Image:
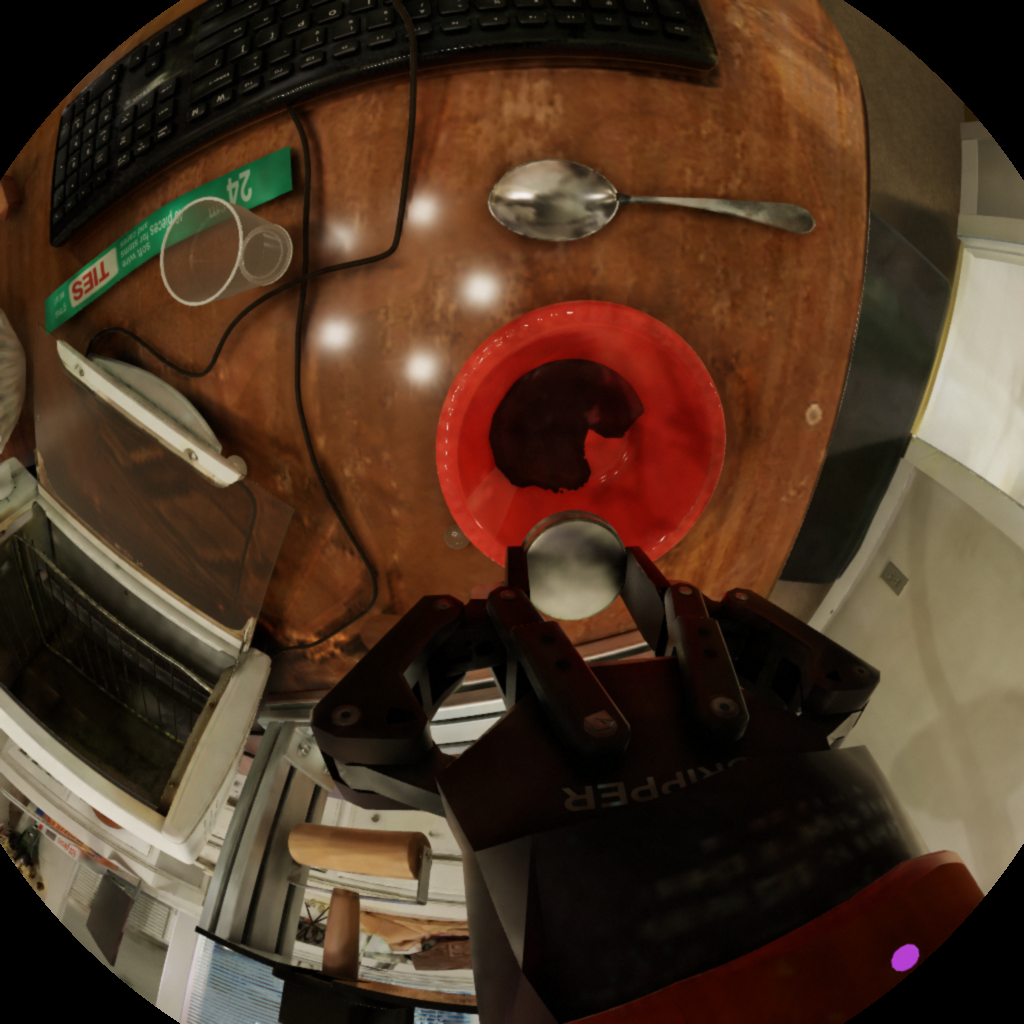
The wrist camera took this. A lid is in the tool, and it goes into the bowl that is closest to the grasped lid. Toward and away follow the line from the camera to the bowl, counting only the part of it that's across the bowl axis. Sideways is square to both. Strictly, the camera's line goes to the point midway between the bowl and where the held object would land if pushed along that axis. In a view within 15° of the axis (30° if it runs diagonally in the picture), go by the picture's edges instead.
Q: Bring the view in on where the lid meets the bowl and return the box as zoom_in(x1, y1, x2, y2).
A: zoom_in(260, 280, 820, 840)
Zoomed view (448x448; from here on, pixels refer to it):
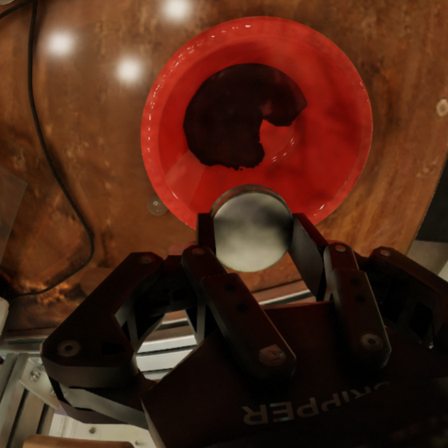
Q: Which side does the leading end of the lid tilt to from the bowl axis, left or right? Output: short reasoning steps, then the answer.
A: Leading end at (249, 226)
10 mm back along its center line: (252, 233)
If it were straight, that would be at (251, 238)
The difference has a component of 2.5 px right
At about 2.03 px/mm, that's 2.5 / 2.03 = 1.2 mm
Its rear end leans asin(1.2 / 10) = 7° that way, so its leading end points left
Answer: left
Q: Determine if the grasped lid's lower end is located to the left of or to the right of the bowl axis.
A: left
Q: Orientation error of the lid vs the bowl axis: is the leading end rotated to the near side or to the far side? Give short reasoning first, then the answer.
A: Leading end at (249, 226)
10 mm back along its center line: (252, 233)
If it were straight, that would be at (251, 238)
The difference has a component of 4.3 px to the near side
At about 1.58 px/mm, that's 4.3 / 1.58 = 2.7 mm
Its rear end leans asin(2.7 / 10) = 16° that way, so its leading end points to the far side
Answer: far side
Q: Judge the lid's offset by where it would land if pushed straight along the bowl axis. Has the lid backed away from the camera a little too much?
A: Yes
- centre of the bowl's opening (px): (265, 145)
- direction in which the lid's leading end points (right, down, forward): [-0.03, -0.21, 0.98]
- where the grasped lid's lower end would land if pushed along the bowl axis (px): (240, 187)
